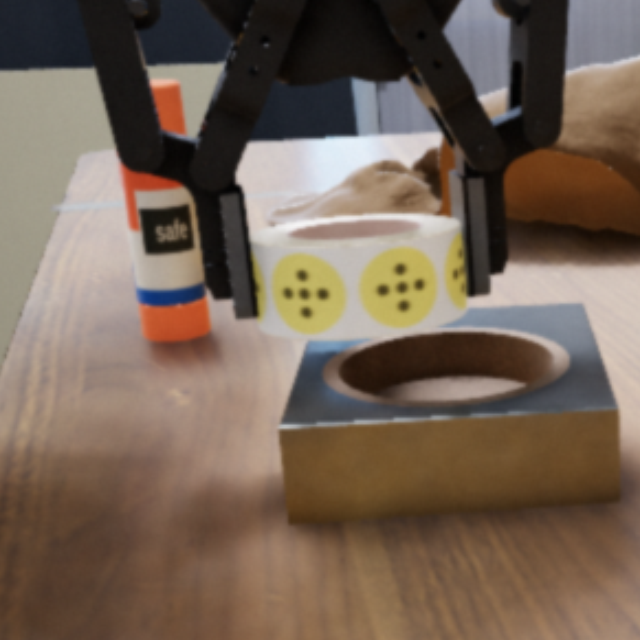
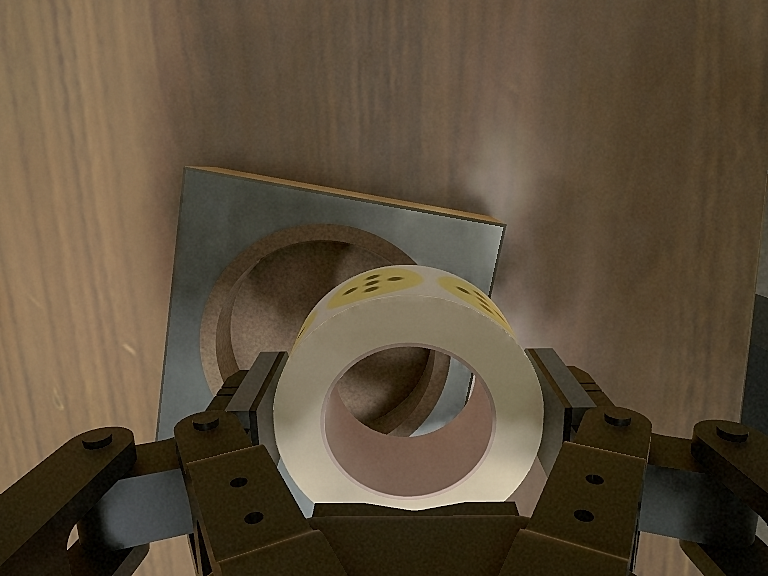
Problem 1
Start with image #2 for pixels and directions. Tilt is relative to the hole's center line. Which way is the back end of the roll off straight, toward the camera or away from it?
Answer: Away from the camera, by 5°.

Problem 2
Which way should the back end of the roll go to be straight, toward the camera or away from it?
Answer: Toward the camera, by 5°.

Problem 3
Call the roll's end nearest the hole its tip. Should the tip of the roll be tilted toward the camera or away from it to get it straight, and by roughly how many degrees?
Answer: Away from the camera, 5°

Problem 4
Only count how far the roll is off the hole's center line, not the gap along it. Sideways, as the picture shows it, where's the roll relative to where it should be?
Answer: Too far right
